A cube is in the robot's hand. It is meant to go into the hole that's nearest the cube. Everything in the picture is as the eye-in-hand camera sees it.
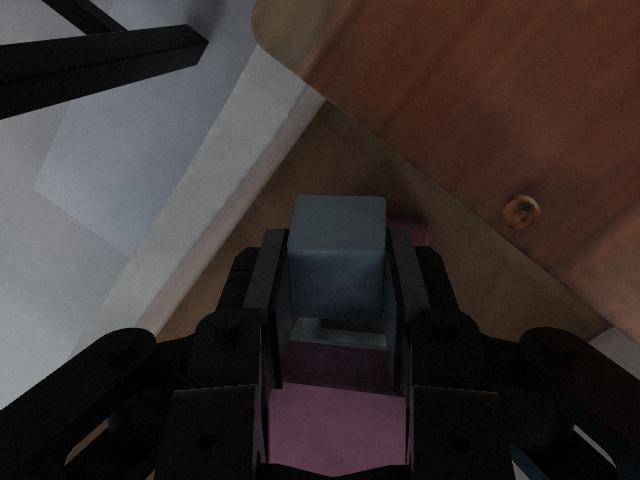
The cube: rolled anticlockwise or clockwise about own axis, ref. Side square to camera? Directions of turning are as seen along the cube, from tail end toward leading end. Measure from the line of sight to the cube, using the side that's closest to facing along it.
clockwise
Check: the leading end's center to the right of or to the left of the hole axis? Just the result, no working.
left
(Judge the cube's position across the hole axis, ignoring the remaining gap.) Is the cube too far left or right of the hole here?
left
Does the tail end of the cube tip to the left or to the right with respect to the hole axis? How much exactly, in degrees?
1 degree right
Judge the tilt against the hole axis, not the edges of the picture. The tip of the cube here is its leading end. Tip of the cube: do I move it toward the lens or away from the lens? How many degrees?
Toward the lens, 14°
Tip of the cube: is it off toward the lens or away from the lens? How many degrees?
Away from the lens, 14°
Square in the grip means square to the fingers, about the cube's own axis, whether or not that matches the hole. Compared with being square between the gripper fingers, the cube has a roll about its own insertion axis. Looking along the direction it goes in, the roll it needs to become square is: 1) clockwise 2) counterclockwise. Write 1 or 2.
2
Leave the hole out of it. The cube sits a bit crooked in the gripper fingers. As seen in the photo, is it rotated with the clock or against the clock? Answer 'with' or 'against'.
with
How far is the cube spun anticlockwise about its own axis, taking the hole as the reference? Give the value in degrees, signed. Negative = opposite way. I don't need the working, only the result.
7
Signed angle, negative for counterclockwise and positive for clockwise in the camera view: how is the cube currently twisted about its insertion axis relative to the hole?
-7°
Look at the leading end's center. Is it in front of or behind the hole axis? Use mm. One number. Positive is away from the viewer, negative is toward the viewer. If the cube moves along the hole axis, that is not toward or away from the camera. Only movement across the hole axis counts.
0.6
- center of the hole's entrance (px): (350, 315)
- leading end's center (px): (339, 289)
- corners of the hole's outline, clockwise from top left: (317, 289), (398, 296), (389, 346), (295, 336)
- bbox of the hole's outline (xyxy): [295, 289, 398, 346]
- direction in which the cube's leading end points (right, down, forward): [0.04, 0.78, 0.62]
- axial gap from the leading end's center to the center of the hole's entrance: 8.4 mm
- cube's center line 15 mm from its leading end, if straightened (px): (338, 241)
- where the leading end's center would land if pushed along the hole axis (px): (340, 314)
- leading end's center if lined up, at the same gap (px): (349, 290)
